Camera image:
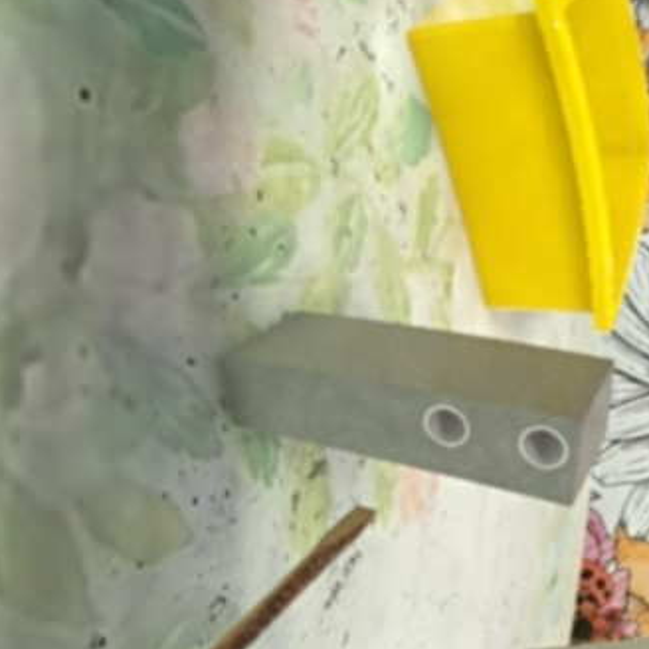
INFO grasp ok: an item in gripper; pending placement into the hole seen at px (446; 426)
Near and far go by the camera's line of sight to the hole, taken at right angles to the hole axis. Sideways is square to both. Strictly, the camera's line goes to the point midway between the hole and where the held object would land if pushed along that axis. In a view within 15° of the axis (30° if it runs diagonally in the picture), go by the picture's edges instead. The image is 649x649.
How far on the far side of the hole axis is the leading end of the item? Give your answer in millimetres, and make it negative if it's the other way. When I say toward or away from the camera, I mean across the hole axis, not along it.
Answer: +9
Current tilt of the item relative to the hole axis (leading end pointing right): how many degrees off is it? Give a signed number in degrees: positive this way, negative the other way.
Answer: +1
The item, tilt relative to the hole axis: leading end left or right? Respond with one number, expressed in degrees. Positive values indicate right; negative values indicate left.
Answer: +1
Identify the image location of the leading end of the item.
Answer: (367, 508)
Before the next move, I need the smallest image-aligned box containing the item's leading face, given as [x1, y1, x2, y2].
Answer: [357, 504, 377, 513]
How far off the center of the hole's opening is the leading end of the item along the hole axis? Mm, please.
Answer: 33 mm
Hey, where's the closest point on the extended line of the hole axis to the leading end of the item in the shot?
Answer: (390, 488)
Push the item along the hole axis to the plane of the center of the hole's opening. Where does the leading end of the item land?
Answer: (425, 446)
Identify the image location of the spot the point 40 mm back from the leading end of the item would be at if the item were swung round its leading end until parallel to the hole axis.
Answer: (270, 610)
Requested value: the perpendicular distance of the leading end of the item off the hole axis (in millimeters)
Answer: 9 mm
